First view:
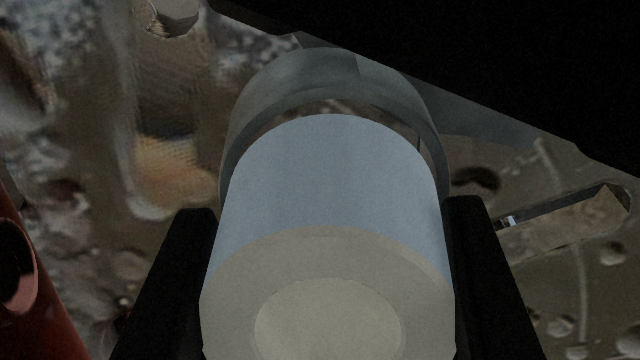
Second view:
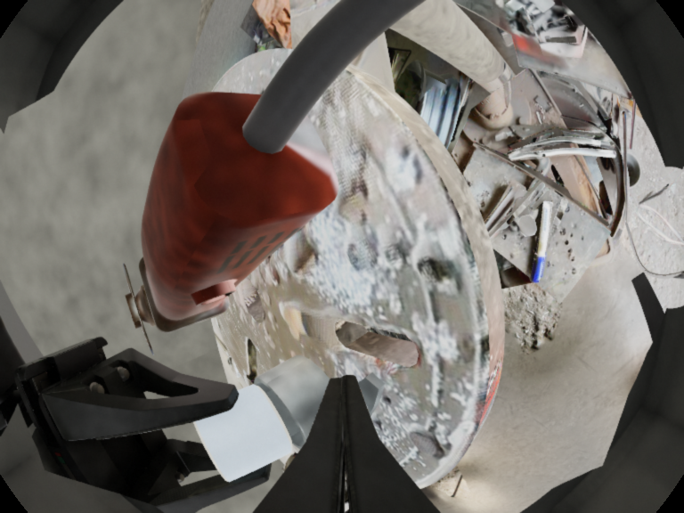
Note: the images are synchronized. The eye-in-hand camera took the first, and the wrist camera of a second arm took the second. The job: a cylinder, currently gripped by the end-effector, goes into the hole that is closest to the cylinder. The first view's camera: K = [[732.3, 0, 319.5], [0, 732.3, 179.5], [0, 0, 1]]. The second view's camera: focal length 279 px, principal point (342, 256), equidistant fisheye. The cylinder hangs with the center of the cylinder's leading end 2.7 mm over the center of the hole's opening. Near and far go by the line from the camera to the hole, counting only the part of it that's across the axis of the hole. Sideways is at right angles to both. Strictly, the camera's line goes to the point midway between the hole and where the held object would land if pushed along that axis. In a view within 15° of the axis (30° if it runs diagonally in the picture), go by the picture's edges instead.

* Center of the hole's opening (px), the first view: (335, 195)
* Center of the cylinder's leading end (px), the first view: (332, 202)
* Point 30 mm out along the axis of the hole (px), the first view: (346, 301)
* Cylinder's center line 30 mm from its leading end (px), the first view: (327, 326)
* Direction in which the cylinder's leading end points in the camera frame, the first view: [0.03, -0.53, 0.85]
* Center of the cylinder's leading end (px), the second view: (273, 417)
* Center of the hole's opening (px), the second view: (278, 415)
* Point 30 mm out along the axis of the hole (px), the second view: (221, 448)
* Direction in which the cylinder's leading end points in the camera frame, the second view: [0.78, -0.22, 0.59]
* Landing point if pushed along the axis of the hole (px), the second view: (278, 414)
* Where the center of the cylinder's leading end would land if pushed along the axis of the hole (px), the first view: (331, 194)
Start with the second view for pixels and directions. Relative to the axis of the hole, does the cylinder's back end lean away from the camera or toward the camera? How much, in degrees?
Away, 2°
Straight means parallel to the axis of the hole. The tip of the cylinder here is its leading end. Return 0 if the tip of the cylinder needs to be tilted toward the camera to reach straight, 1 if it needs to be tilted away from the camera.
1
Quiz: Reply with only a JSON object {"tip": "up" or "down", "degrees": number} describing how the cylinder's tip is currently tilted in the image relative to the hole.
{"tip": "down", "degrees": 6}
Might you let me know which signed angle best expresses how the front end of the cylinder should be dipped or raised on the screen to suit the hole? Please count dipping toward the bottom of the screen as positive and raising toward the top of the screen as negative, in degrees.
-6°
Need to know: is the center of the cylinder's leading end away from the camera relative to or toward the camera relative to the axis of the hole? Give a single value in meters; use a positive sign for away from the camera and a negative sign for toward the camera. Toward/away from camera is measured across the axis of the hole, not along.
-0.0005
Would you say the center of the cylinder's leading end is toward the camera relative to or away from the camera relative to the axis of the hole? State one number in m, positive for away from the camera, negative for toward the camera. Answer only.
-0.0005
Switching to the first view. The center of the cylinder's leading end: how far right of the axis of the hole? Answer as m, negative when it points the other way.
-0.0006
